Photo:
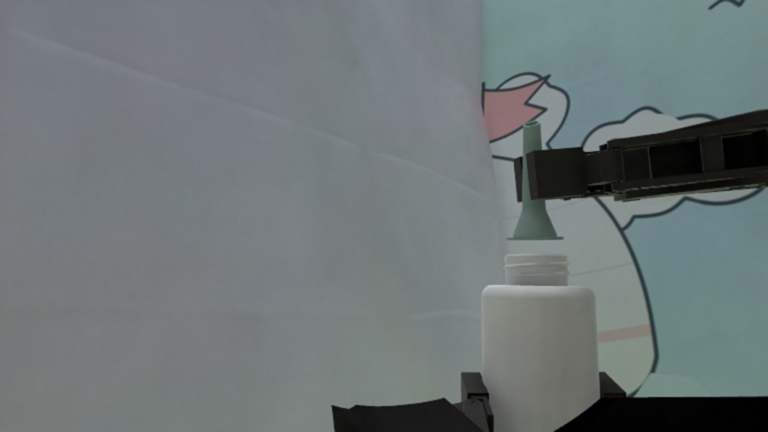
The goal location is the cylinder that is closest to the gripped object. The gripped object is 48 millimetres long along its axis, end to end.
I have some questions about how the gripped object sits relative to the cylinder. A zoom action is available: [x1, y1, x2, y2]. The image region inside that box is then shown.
[430, 80, 630, 280]
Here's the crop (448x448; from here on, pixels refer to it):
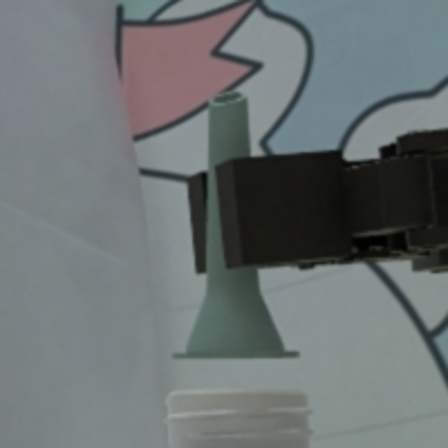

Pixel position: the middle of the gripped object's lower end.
(234, 357)

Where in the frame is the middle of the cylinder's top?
(236, 391)

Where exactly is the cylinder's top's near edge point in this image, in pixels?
(236, 387)

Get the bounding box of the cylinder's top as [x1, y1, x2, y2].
[167, 387, 308, 394]

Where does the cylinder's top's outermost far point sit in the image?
(236, 394)

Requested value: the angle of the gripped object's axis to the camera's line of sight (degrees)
89

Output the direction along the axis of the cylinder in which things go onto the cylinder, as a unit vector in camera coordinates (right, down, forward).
[0.00, 0.99, -0.13]

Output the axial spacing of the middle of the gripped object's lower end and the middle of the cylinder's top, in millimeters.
5.9

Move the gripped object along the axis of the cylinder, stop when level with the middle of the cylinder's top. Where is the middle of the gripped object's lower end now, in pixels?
(235, 391)

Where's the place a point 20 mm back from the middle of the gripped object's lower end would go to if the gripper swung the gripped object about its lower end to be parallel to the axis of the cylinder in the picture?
(229, 246)

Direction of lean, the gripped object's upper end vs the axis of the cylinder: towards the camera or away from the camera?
towards

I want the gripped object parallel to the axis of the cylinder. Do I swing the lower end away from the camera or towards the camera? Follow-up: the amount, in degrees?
5 degrees towards
